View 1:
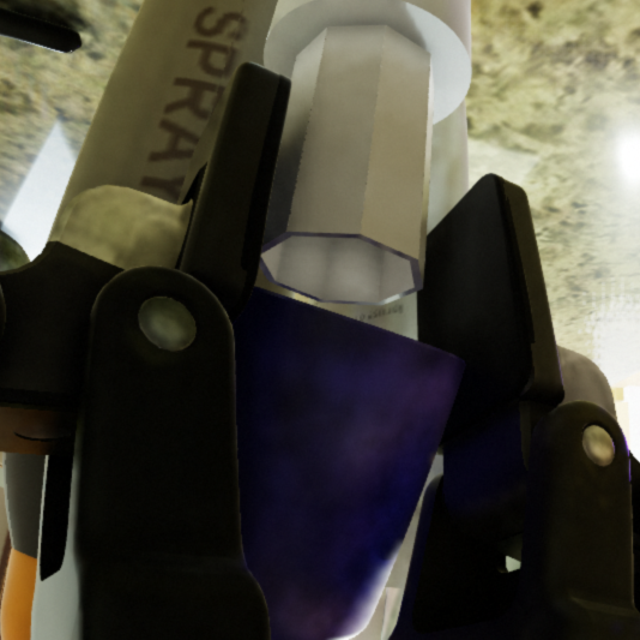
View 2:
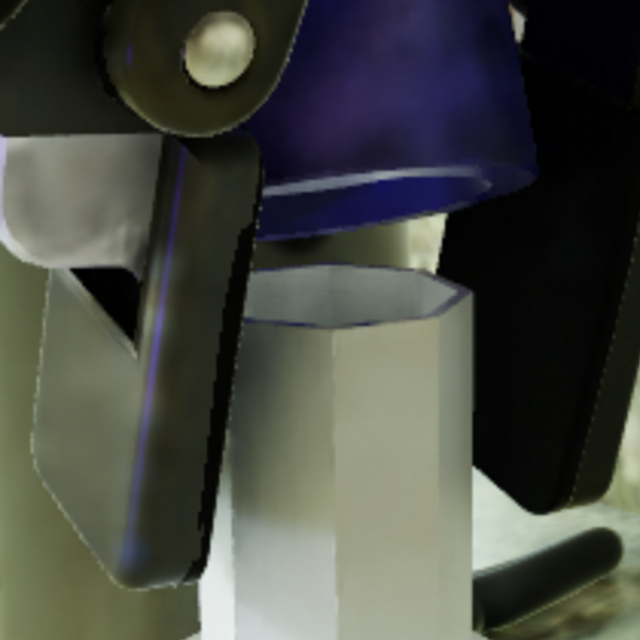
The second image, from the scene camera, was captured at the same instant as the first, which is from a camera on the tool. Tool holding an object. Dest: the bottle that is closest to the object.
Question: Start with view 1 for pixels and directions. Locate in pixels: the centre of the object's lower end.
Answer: (334, 322)

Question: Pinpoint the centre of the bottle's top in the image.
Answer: (338, 272)

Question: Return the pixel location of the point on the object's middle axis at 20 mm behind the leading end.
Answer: (283, 464)

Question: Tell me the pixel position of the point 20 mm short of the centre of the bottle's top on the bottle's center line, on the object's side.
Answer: (317, 415)

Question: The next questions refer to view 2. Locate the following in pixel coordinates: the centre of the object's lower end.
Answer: (329, 209)

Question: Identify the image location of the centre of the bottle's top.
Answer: (331, 293)

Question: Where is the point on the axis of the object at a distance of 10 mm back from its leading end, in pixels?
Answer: (313, 93)

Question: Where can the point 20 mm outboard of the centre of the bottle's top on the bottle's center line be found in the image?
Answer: (328, 57)

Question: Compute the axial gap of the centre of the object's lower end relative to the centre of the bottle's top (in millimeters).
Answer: 7

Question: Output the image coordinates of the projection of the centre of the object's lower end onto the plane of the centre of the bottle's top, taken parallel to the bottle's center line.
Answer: (330, 294)

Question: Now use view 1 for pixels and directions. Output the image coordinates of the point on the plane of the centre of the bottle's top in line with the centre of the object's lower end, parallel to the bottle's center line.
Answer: (341, 272)

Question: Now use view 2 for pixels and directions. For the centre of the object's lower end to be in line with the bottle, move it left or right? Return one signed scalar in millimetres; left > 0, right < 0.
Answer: 0

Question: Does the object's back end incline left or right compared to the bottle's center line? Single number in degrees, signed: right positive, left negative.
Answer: -7

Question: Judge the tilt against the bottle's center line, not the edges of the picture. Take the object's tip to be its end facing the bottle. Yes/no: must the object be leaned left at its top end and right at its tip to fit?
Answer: no

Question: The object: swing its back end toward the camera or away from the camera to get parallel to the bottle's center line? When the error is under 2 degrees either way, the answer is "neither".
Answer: toward

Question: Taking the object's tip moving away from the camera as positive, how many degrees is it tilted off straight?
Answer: -19°

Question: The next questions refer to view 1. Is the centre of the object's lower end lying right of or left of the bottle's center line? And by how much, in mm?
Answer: 0 mm
